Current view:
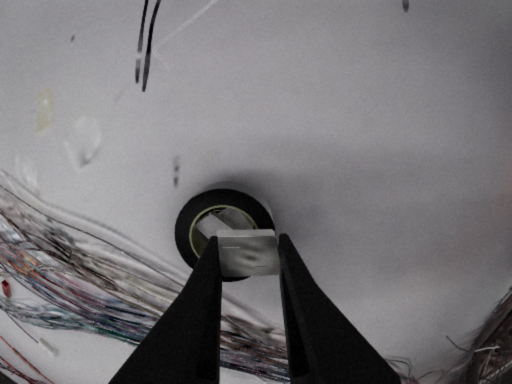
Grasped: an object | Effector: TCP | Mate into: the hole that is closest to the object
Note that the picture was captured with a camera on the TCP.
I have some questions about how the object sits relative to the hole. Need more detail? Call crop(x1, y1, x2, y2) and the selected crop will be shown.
crop(150, 160, 330, 340)
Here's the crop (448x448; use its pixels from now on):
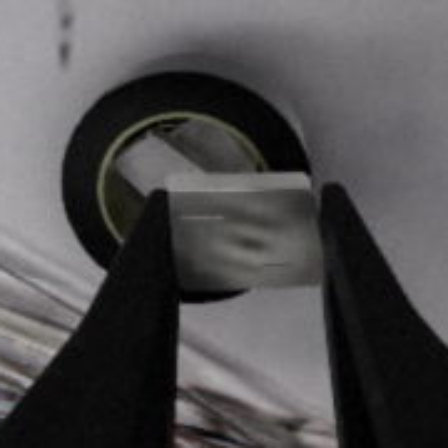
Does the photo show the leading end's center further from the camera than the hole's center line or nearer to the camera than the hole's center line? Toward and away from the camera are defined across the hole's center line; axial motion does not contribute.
Nearer
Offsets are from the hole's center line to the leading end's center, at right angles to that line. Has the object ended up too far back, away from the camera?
No
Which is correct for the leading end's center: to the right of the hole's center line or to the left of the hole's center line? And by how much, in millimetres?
13.4 mm right
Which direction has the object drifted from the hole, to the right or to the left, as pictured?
It has drifted to the right.
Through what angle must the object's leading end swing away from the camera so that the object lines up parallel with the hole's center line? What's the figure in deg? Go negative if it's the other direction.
-0.6
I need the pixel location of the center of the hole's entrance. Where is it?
(184, 198)
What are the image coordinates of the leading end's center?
(248, 220)
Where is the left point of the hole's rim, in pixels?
(102, 184)
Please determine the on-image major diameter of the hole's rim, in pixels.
167
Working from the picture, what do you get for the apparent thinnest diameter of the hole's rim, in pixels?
150
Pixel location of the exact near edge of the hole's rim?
(194, 118)
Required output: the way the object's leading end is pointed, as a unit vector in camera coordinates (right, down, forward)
[-0.03, -0.22, 0.97]
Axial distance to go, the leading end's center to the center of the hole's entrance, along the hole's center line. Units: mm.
19.5 mm
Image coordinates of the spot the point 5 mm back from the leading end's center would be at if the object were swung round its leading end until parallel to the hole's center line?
(247, 232)
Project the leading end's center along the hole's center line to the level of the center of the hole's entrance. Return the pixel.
(248, 180)
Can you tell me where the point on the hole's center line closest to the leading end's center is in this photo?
(174, 239)
